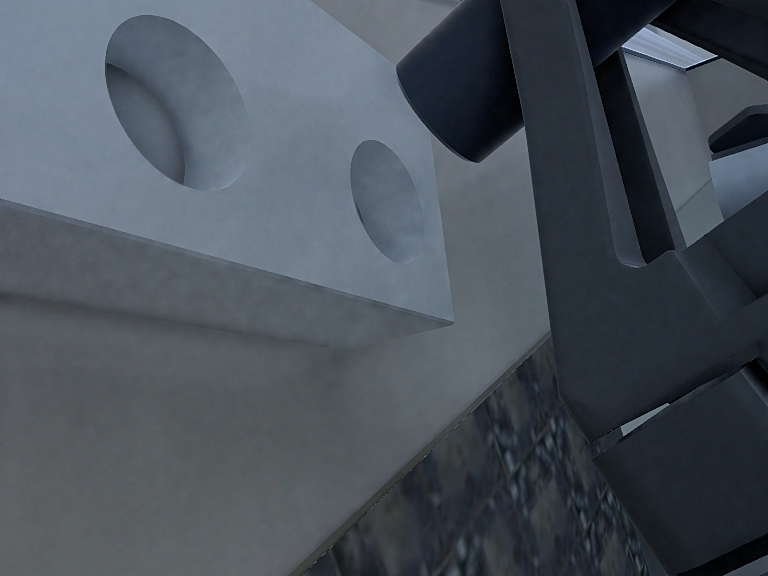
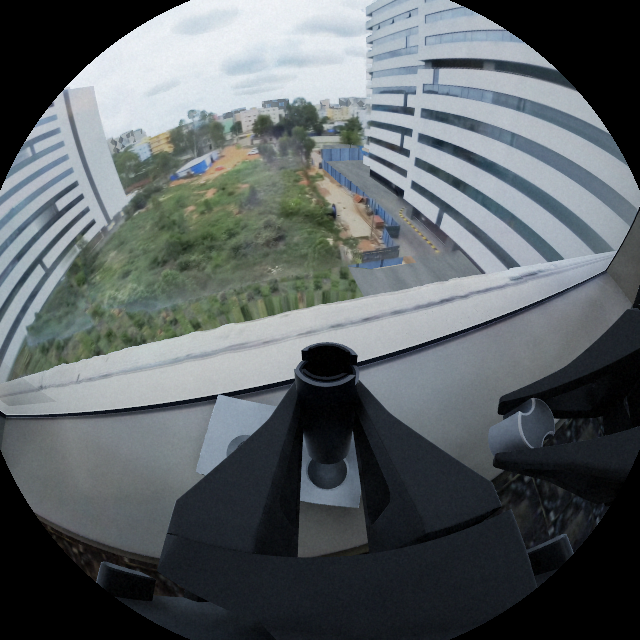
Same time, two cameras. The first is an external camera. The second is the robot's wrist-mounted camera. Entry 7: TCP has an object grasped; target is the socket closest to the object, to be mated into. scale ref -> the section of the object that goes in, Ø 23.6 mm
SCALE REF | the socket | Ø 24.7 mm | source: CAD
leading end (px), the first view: (437, 115)
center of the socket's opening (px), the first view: (389, 201)
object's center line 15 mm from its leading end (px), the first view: (500, 58)
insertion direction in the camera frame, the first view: [-0.82, 0.23, 0.53]
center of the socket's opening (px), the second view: (327, 469)
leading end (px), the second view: (328, 445)
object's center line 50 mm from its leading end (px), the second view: (327, 382)
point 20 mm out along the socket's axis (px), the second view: (327, 467)
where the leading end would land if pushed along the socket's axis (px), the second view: (328, 448)
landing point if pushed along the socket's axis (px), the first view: (379, 139)
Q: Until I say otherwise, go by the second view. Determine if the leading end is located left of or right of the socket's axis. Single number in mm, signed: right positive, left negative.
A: 0.5
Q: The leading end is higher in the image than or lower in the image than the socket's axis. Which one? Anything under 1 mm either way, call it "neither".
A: higher
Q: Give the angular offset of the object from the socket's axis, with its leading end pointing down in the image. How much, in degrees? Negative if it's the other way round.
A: 20
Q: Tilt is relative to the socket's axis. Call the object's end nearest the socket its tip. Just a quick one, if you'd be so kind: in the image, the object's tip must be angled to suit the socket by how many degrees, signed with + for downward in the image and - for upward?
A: -20°
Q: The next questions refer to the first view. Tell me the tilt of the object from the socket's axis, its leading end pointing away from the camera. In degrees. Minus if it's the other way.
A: -7
